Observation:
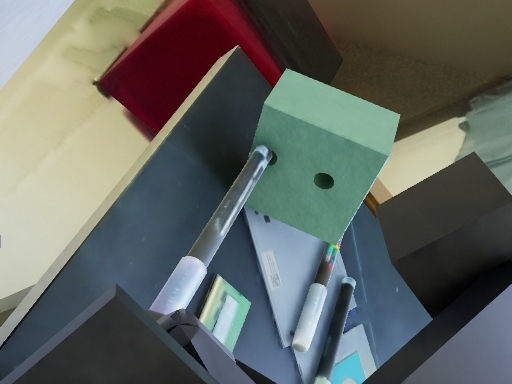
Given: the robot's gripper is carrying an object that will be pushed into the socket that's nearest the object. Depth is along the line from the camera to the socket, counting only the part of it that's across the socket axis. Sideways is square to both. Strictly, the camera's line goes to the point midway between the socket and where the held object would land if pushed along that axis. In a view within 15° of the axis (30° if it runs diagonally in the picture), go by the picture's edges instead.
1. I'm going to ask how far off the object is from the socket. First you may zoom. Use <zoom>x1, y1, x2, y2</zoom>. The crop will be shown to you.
<zoom>220, 120, 320, 220</zoom>
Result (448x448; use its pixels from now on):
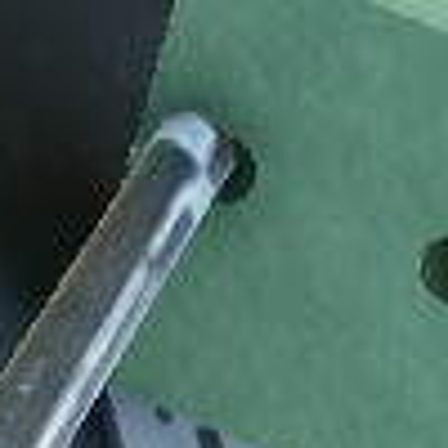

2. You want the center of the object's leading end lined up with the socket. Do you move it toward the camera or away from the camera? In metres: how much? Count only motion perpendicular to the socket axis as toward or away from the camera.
away, 0.0047 m

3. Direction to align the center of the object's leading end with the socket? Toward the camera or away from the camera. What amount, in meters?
away, 0.0047 m

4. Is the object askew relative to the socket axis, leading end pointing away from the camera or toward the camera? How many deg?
away, 3 degrees

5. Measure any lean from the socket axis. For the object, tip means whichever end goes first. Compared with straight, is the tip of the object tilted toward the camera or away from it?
The tip is tilted 3° away from the camera.
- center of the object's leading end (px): (197, 144)
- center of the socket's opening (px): (212, 165)
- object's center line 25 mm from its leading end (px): (130, 253)
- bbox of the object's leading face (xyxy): [158, 109, 236, 179]
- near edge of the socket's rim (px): (230, 134)
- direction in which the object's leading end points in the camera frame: [0.34, -0.60, 0.73]
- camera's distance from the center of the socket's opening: 28.8 cm
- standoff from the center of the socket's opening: 0.0031 m
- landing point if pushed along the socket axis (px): (204, 131)
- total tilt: 3 degrees
